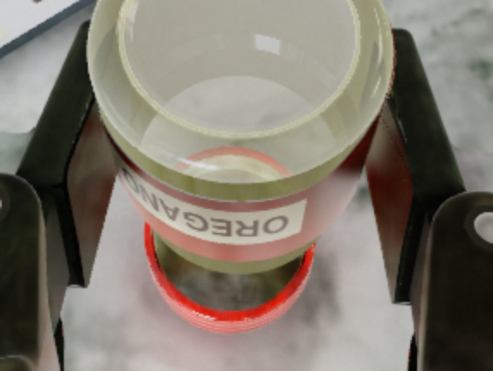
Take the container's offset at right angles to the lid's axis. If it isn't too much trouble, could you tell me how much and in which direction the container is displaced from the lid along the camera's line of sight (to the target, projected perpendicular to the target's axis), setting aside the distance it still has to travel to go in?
5 mm toward the camera

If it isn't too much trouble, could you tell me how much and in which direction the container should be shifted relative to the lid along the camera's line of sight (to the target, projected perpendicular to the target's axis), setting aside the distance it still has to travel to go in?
5 mm away from the camera

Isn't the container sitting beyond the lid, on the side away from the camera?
No

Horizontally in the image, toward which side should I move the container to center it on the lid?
The left.

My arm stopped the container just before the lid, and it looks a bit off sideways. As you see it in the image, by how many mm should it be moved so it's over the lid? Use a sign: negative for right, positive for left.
+2 mm

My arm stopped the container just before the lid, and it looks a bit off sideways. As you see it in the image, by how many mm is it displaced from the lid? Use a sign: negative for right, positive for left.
-2 mm
